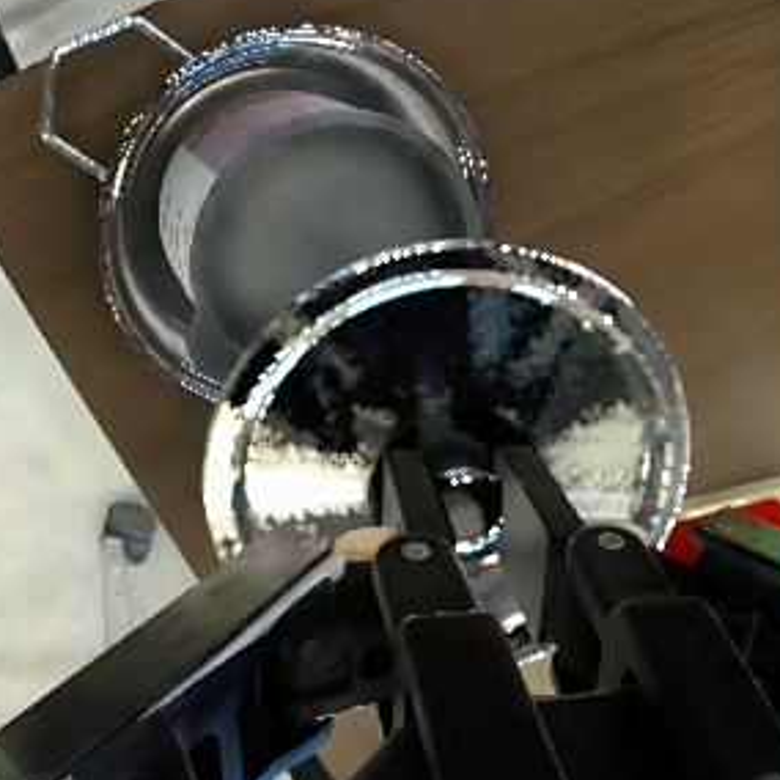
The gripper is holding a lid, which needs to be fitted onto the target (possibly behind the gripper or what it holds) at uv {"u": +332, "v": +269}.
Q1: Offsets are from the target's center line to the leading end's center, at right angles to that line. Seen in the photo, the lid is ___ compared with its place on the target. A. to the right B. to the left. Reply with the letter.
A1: A
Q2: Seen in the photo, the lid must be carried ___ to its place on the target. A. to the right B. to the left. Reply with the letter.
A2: B
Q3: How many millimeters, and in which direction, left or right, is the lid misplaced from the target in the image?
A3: 15 mm, right
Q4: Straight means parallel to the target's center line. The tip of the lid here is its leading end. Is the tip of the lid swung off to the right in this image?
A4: Yes.
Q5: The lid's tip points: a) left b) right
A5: b
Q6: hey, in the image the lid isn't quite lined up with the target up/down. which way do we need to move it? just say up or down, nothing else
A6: up
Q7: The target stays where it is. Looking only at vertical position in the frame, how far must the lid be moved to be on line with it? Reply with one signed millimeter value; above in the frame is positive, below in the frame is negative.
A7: +34 mm
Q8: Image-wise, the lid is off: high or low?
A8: Low
